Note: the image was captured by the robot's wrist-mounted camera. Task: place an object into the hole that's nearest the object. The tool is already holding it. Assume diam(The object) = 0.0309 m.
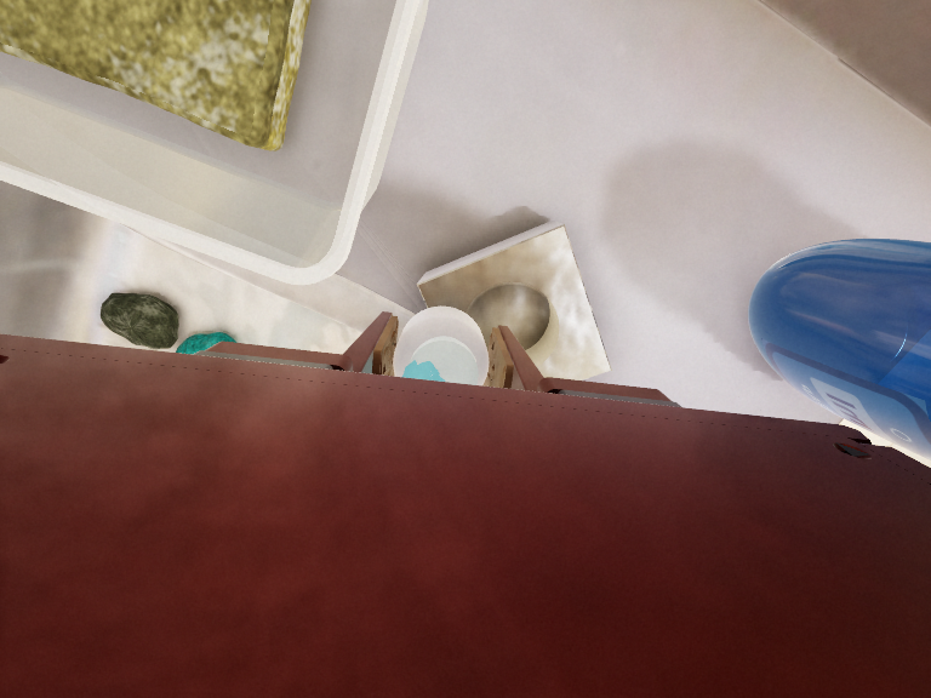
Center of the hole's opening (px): (510, 330)
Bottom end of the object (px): (441, 348)
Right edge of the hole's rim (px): (559, 332)
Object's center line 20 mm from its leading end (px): (441, 363)
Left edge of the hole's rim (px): (462, 328)
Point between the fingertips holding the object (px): (441, 351)
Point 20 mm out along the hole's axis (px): (514, 347)
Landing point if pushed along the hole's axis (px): (442, 345)
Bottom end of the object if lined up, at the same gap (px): (511, 332)
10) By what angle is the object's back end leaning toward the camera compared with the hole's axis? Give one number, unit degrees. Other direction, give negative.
5
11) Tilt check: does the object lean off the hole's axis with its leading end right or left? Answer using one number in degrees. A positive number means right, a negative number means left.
-4
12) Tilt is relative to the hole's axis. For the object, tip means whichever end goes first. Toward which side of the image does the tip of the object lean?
Left
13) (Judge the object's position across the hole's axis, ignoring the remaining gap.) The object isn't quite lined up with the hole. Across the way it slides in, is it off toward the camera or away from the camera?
away
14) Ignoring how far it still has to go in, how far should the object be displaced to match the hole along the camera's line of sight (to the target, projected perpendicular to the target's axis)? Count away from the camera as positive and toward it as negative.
-7.2 mm
